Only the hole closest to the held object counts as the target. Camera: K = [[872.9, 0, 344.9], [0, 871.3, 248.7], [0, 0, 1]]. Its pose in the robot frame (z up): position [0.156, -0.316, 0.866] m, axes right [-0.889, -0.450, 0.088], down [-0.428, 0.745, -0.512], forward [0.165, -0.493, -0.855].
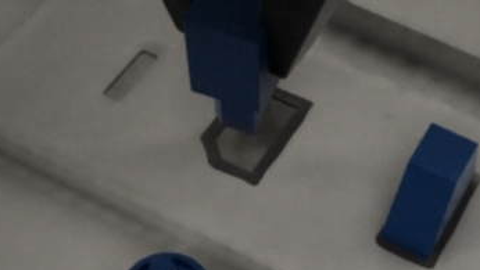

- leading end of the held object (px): (249, 93)
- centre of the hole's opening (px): (252, 128)
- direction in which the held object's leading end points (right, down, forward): [-0.08, 0.47, 0.88]
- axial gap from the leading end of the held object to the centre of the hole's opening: 0.0133 m
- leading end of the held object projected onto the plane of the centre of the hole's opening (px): (250, 139)
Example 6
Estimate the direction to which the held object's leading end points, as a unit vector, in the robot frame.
[0.02, -0.05, -1.00]
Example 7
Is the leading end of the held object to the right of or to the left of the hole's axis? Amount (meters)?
0.0006 m left
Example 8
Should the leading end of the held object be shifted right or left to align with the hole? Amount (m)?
0.0006 m right
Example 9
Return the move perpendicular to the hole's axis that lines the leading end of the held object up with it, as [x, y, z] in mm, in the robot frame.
[0.8, -2.5, 0.0]
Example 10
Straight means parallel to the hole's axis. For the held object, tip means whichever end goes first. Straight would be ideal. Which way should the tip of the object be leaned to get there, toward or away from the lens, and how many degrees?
Toward the lens, 3°
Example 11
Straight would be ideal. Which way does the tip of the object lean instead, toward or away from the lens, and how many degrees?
Away from the lens, 3°
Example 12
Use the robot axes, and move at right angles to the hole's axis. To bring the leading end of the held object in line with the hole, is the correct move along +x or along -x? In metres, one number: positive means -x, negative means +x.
-0.0008
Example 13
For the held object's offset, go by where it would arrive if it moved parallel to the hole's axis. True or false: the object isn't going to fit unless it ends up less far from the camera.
False
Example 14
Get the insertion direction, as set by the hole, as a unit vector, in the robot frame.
[0.00, 0.00, -1.00]
